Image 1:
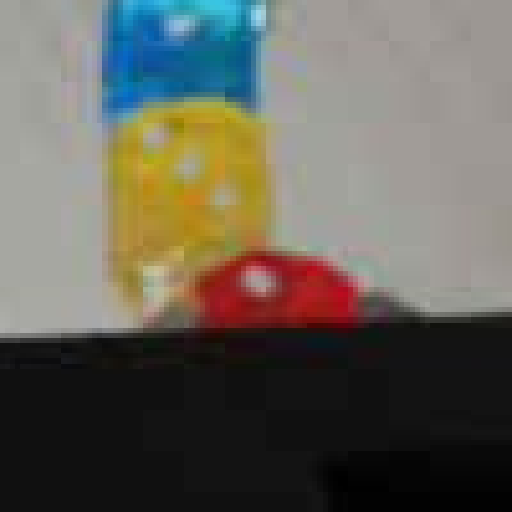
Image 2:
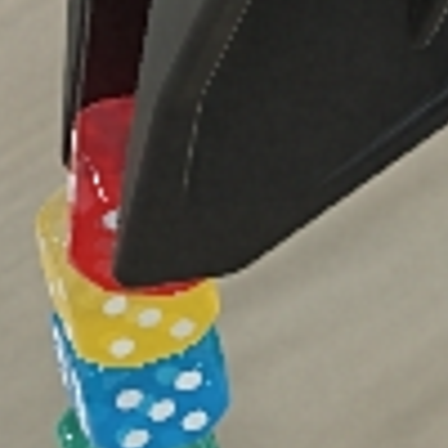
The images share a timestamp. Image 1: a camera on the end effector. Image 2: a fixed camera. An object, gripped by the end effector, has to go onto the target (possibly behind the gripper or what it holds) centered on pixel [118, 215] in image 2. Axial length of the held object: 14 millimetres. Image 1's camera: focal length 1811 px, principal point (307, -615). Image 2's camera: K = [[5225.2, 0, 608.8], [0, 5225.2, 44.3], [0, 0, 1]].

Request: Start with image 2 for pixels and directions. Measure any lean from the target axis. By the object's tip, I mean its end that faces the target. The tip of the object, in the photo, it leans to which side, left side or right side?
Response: left

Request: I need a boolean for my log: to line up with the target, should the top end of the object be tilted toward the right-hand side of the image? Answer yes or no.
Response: no

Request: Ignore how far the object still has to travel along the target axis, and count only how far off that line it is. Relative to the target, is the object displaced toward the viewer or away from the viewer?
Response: Toward the viewer

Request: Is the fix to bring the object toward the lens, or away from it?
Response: Away from the lens, 6.3 mm.

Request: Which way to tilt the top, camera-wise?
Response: Toward the camera.

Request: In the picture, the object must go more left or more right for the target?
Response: More left

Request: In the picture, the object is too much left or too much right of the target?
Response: Too much right
